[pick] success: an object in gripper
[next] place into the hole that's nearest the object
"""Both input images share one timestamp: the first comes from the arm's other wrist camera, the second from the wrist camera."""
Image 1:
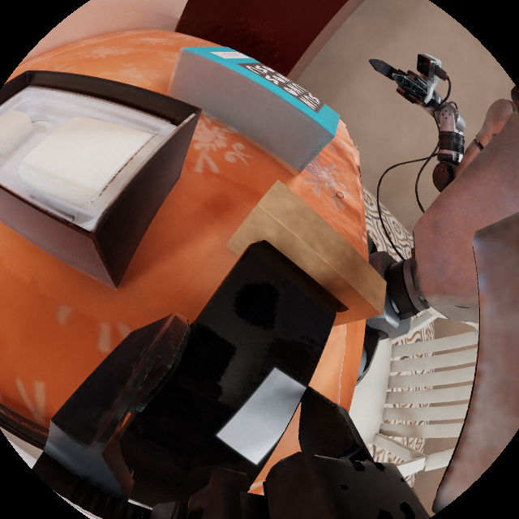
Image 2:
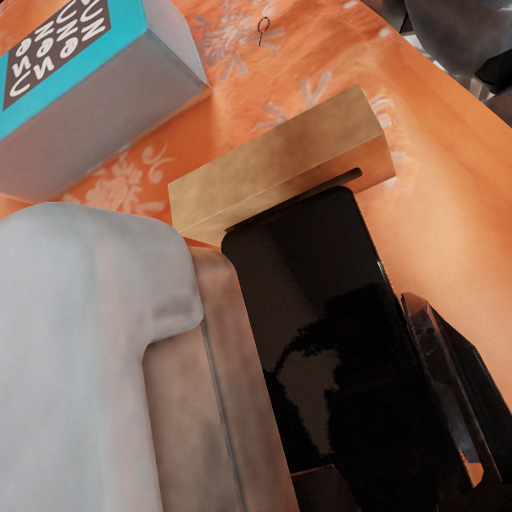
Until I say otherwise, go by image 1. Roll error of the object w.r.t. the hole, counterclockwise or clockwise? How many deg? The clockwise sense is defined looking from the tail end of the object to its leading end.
clockwise, 1°

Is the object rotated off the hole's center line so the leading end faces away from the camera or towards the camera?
towards

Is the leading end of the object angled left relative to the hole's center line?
no

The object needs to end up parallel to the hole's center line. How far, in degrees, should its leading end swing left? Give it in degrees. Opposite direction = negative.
2

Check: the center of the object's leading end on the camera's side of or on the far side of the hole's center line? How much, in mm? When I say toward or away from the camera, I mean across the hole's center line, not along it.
camera's side, 2 mm

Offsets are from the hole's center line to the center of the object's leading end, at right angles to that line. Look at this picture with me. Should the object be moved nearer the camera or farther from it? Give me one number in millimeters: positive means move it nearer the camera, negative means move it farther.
-2 mm
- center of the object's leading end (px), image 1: [298, 276]
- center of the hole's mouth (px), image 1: [306, 280]
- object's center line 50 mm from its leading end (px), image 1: [261, 348]
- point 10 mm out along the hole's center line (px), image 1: [301, 292]
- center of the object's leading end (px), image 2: [282, 210]
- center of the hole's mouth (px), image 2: [291, 203]
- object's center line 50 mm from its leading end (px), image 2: [313, 312]
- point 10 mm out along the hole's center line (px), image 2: [297, 221]
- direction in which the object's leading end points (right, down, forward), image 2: [-0.30, -0.87, 0.40]
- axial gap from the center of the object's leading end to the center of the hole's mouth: 1 mm
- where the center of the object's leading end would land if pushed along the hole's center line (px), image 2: [281, 208]
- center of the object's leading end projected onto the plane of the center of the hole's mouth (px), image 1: [299, 275]
